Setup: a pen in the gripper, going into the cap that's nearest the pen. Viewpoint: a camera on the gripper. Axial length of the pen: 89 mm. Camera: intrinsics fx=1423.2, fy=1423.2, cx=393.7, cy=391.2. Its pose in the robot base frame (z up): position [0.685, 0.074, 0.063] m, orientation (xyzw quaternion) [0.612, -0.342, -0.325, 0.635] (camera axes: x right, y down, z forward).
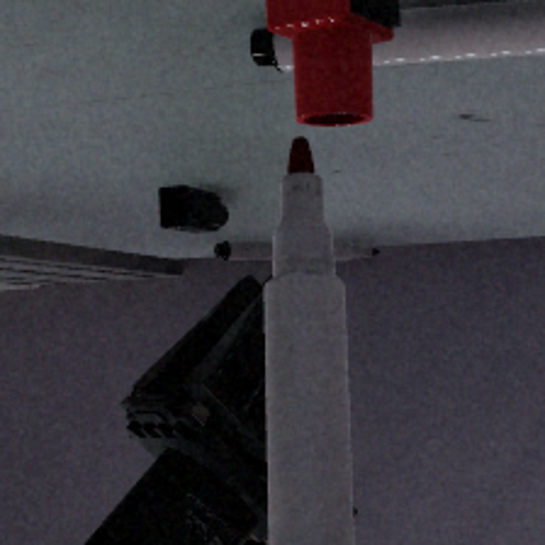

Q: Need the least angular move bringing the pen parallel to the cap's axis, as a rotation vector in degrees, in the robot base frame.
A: [9, -14, 0]
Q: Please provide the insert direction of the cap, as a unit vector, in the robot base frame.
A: [0.00, 0.00, -1.00]
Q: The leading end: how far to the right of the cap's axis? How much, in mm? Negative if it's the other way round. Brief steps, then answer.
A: Leading end at (300, 139), cap at (334, 119)
Gap along the axis ≈ 2.4 mm
Pushed straight in, it lands at (299, 118)
Its miss has a component of 35.3 px left
Scale that way ≈ 8.55 px/mm
Offset = 35.3 / 8.55 = 4.1 mm
Final answer: -4.1
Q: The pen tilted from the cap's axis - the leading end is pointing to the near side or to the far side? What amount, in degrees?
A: Far side, 17 degrees
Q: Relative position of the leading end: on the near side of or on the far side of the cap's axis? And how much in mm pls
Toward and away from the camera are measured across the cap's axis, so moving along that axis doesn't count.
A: Near side, 1.9 mm
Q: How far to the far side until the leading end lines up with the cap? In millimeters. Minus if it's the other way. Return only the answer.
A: 1.9
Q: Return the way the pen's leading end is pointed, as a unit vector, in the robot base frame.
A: [-0.24, -0.15, -0.96]
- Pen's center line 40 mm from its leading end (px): (310, 474)
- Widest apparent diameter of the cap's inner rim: 63 px
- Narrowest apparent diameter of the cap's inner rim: 11 px
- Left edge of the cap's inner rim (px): (303, 120)
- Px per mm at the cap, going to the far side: 1.5
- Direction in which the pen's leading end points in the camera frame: [-0.05, -0.96, 0.27]
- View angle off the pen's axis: 64 degrees
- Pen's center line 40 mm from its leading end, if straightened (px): (313, 481)
